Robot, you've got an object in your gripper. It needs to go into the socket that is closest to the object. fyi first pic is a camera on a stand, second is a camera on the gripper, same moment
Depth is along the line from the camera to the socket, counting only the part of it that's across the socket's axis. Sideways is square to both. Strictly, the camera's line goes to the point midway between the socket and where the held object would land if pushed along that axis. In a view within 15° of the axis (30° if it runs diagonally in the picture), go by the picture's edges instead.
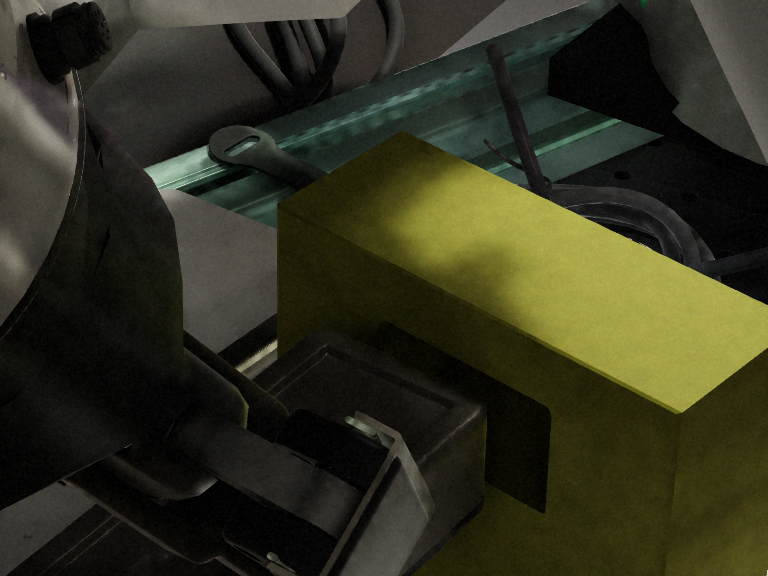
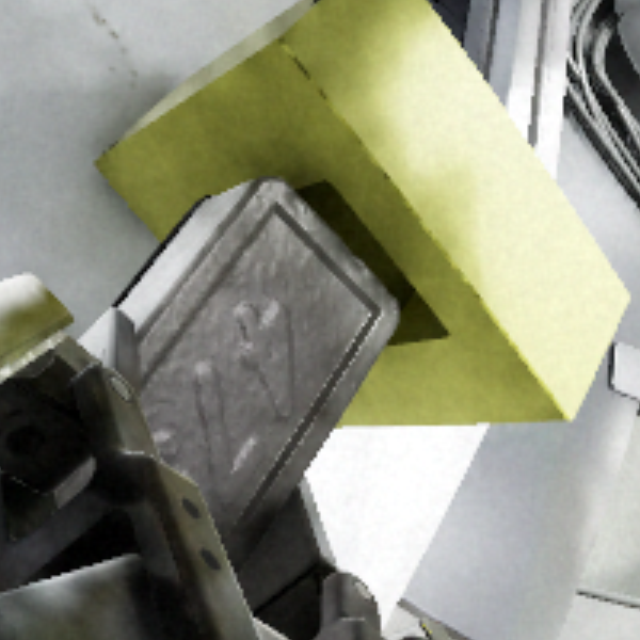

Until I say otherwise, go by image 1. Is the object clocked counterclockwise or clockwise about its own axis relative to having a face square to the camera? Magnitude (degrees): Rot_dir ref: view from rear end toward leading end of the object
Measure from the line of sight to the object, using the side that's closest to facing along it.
counterclockwise, 36 degrees

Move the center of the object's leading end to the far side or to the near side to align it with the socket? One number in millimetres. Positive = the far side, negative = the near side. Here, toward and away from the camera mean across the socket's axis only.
-9.6

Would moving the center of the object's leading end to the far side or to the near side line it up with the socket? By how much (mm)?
near side, 9.6 mm

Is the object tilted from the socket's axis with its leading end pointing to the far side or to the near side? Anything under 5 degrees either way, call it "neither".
neither

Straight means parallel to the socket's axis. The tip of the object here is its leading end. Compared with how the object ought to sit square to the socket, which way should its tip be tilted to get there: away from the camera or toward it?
Toward it

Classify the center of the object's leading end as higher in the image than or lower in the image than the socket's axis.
higher

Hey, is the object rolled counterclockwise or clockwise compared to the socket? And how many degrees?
0 degrees

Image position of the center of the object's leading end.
(407, 407)

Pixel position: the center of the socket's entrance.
(459, 414)

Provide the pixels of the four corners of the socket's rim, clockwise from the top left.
(375, 315), (552, 409), (544, 515), (373, 419)

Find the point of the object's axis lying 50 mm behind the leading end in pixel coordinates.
(273, 523)

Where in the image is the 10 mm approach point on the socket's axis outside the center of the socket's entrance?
(431, 434)

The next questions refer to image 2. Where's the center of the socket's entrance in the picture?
(352, 269)

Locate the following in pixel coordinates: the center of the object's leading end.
(308, 244)

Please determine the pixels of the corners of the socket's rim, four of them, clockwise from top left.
(254, 203), (325, 174), (453, 337), (374, 348)

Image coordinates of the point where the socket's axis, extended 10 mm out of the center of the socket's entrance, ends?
(331, 297)

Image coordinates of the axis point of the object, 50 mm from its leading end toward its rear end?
(193, 408)

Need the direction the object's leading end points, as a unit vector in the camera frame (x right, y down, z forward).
[0.52, -0.69, 0.51]

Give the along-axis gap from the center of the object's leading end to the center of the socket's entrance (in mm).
3.8 mm

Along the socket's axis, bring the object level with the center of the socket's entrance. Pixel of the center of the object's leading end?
(316, 234)

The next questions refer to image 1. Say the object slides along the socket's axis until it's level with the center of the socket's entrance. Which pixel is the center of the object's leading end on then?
(418, 399)
